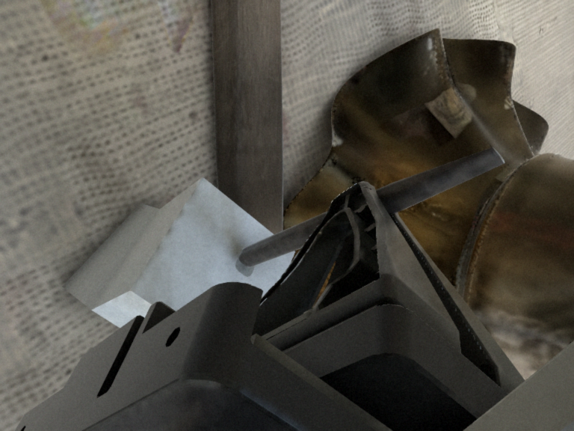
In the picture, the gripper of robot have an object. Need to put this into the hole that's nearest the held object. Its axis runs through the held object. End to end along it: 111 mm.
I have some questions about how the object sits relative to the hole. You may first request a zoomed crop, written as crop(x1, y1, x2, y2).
crop(200, 230, 300, 330)
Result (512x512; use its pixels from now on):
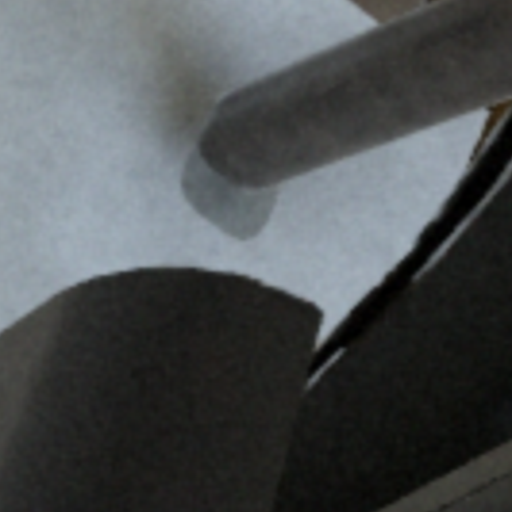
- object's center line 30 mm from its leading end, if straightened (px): (463, 47)
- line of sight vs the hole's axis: 35 degrees
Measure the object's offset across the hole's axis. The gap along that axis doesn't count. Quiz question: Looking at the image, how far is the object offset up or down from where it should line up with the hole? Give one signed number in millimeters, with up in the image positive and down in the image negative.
+2.6 mm
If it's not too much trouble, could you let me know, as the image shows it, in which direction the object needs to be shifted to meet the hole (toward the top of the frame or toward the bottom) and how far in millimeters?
Toward the bottom of the frame, 2.6 mm
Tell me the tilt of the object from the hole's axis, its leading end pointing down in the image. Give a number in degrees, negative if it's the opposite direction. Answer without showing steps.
-1
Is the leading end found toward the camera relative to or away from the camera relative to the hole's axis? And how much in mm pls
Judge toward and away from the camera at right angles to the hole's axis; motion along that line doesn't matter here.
toward, 0.3 mm
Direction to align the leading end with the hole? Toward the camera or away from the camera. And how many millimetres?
away, 0.3 mm
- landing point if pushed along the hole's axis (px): (217, 152)
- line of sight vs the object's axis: 35 degrees
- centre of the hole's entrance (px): (232, 180)
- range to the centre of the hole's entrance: 20.7 cm
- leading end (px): (235, 144)
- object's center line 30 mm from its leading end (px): (467, 50)
